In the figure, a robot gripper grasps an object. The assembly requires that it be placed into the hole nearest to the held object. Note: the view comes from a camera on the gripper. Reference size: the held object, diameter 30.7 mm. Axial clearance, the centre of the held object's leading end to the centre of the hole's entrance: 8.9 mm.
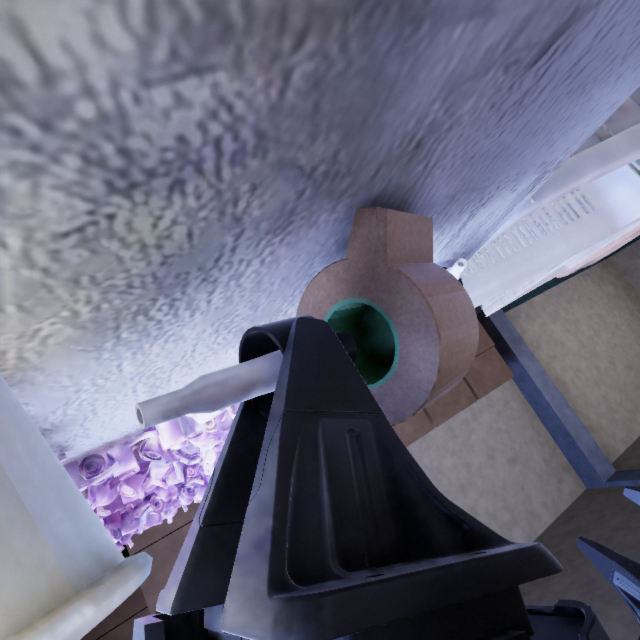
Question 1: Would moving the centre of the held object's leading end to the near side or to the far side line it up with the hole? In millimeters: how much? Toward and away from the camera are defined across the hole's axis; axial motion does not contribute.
0.1 mm to the far side
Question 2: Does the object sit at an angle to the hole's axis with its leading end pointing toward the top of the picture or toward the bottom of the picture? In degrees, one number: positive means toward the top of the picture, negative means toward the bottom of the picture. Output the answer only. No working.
1
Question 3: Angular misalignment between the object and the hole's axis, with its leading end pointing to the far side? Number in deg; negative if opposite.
-11
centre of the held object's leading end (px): [344, 348]
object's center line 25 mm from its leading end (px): [290, 366]
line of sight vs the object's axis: 48°
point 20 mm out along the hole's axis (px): [325, 353]
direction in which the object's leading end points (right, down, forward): [0.74, -0.19, 0.64]
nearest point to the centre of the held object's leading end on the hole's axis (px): [344, 348]
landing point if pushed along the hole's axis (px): [357, 344]
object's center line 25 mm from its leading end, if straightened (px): [298, 362]
